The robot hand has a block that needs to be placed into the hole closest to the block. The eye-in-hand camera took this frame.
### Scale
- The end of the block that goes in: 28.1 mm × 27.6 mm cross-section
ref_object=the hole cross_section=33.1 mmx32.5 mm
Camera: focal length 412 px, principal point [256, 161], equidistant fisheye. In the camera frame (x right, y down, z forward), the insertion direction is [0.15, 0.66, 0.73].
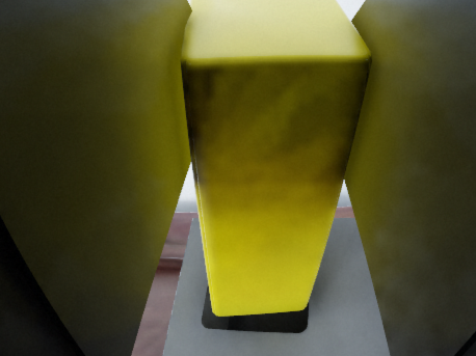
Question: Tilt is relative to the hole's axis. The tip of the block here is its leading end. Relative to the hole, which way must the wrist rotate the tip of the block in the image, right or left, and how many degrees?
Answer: Right, 11 degrees

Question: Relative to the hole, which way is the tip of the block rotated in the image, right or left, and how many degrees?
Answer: Left, 11 degrees

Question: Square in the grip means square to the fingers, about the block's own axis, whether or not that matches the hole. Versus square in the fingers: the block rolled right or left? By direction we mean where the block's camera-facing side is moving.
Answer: right

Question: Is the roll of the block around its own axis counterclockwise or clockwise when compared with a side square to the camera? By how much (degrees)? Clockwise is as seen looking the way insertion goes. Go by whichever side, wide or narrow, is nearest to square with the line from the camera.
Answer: counterclockwise, 8 deg

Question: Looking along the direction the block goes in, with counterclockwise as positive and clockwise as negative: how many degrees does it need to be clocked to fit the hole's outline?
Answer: -12°

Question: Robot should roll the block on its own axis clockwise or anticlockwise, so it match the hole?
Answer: clockwise

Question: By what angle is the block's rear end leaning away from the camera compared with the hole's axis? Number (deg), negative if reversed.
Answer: 0

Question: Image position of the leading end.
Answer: [256, 273]

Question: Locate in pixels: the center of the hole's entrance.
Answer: [258, 282]

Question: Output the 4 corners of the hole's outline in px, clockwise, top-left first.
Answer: [216, 237], [311, 237], [307, 333], [199, 327]

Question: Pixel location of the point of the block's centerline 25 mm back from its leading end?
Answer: [259, 224]

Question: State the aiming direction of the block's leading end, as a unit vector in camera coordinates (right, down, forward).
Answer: [-0.03, 0.71, 0.70]

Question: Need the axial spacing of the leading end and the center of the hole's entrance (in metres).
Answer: 0.0058 m

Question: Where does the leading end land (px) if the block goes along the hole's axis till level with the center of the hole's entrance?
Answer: [259, 281]
